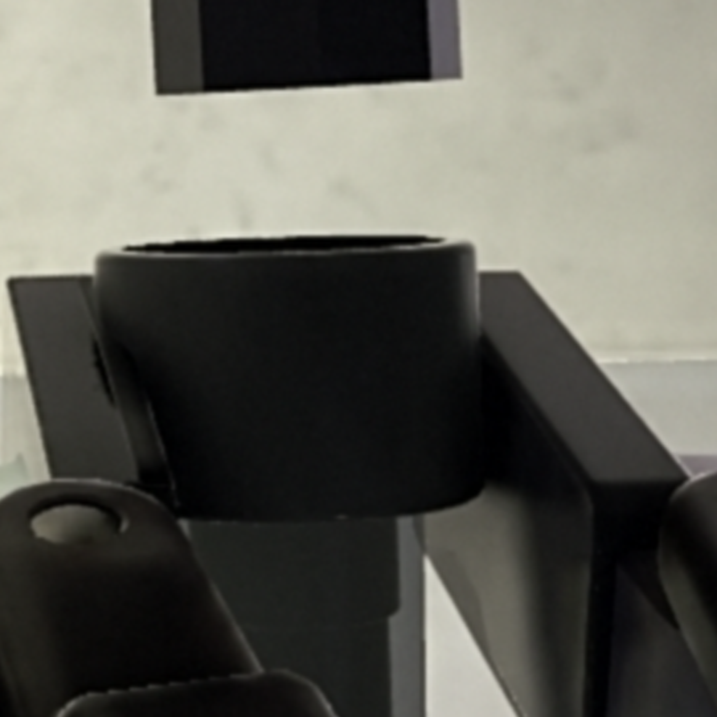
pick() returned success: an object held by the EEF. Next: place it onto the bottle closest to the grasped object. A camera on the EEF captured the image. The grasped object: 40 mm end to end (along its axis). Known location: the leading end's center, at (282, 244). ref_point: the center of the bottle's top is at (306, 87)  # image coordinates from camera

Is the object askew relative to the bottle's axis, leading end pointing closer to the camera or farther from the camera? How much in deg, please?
farther, 1 degree
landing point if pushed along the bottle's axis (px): (273, 89)
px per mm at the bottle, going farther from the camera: 0.1
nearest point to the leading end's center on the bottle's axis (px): (314, 242)
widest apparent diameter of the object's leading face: 383 px
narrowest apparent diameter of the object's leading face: 19 px
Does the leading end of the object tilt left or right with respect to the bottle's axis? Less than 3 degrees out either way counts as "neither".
neither
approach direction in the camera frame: [-0.06, -1.00, -0.01]
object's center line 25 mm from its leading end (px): (296, 609)
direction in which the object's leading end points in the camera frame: [-0.04, -1.00, 0.01]
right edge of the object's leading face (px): (475, 238)
